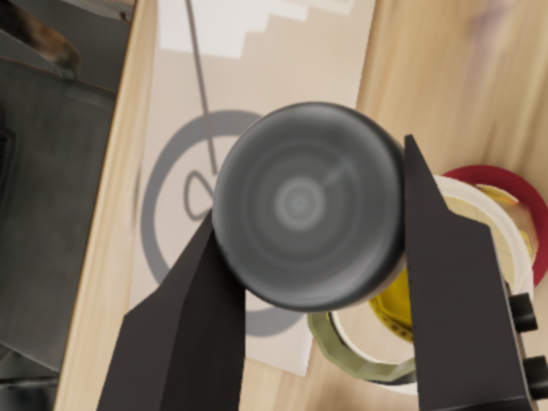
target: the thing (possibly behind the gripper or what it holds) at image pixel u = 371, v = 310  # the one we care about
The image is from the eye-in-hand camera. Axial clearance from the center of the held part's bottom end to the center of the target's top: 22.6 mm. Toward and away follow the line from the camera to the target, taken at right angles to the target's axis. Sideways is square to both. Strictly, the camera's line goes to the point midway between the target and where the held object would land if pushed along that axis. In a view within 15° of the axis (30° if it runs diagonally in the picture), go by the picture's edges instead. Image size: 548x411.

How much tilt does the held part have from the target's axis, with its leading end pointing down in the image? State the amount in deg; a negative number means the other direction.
6

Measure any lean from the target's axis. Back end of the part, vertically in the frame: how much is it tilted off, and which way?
6°, up

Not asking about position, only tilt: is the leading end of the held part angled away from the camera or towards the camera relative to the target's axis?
away
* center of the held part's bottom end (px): (325, 210)
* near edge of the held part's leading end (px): (418, 174)
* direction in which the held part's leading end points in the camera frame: [0.29, 0.08, 0.95]
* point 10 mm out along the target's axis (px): (358, 319)
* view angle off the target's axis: 21°
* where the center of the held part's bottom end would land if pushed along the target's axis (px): (360, 207)
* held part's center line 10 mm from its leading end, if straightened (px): (305, 211)
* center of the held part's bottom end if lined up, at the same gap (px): (339, 332)
